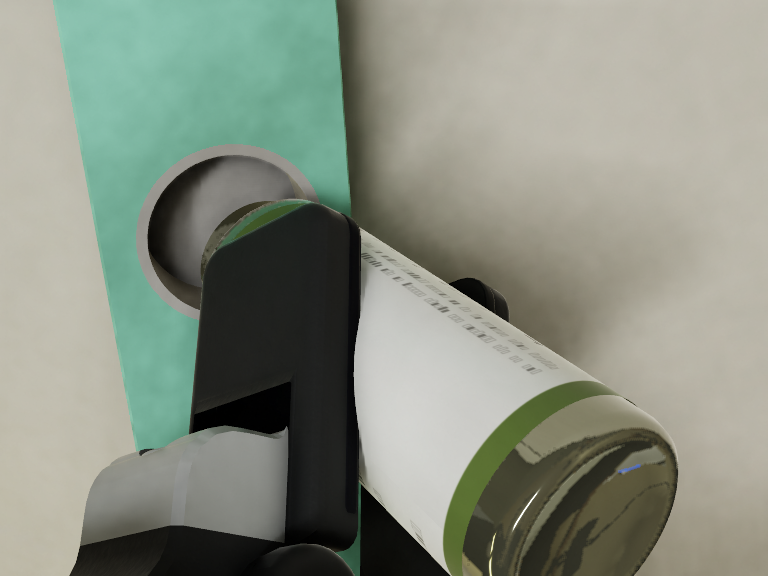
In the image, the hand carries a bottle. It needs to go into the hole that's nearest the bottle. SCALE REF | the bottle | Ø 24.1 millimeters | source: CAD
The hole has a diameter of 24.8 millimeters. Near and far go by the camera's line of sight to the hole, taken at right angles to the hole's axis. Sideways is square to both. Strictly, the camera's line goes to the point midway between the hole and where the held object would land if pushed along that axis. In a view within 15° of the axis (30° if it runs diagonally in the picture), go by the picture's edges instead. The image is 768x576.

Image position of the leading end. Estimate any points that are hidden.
(258, 260)

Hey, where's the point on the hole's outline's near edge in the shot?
(190, 166)

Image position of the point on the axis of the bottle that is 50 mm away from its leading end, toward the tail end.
(471, 433)

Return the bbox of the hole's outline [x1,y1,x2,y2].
[148, 155, 314, 314]

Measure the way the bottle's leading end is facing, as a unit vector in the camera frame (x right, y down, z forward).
[-0.55, -0.39, 0.74]

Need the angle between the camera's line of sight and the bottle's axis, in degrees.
35°

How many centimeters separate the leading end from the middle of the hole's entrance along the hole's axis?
0.37 cm

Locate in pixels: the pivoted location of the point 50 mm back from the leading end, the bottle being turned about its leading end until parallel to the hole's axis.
(362, 426)

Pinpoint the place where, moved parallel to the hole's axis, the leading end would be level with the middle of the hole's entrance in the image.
(253, 252)

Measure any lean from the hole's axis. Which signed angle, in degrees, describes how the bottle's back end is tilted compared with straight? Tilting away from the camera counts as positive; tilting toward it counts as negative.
+11°

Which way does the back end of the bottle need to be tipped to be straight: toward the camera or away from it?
The back end needs to be tipped toward the camera.

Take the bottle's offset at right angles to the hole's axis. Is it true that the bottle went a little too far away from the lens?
Yes

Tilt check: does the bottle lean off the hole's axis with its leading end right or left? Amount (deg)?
Left, 11°

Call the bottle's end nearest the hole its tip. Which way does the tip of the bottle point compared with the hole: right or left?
Left
